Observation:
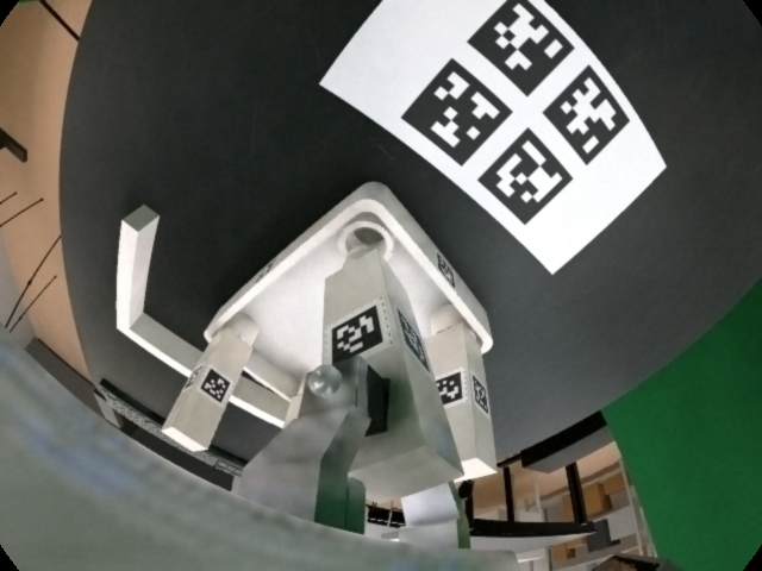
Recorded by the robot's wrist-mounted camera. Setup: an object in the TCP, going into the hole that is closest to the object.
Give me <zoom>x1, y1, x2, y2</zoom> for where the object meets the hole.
<zoom>260, 200, 420, 360</zoom>
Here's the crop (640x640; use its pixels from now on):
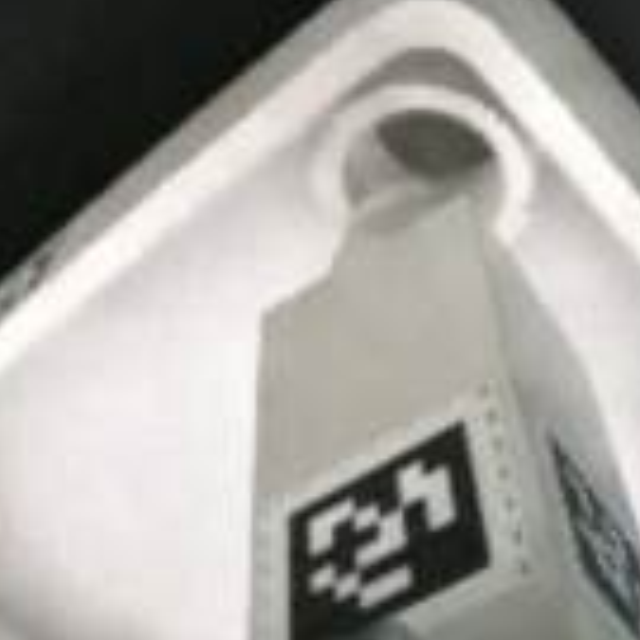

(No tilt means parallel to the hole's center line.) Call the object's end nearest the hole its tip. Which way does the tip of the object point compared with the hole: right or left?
Left

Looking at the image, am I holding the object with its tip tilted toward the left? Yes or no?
Yes

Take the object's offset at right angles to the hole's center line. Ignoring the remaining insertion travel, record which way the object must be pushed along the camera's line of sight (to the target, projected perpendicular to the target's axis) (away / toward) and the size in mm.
Toward, 3.5 mm

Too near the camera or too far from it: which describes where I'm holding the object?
Too far from it.

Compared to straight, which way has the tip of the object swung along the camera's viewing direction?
Away from the camera

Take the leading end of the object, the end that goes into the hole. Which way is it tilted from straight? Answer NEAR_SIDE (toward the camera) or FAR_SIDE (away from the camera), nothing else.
FAR_SIDE
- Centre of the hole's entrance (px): (424, 183)
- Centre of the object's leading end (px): (411, 241)
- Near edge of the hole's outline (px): (443, 113)
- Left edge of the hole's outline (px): (344, 162)
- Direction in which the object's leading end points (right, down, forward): [-0.12, -0.54, 0.83]
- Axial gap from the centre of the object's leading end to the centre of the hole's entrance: 10.7 mm
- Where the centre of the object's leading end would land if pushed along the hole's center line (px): (421, 203)
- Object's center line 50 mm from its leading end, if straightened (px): (347, 480)
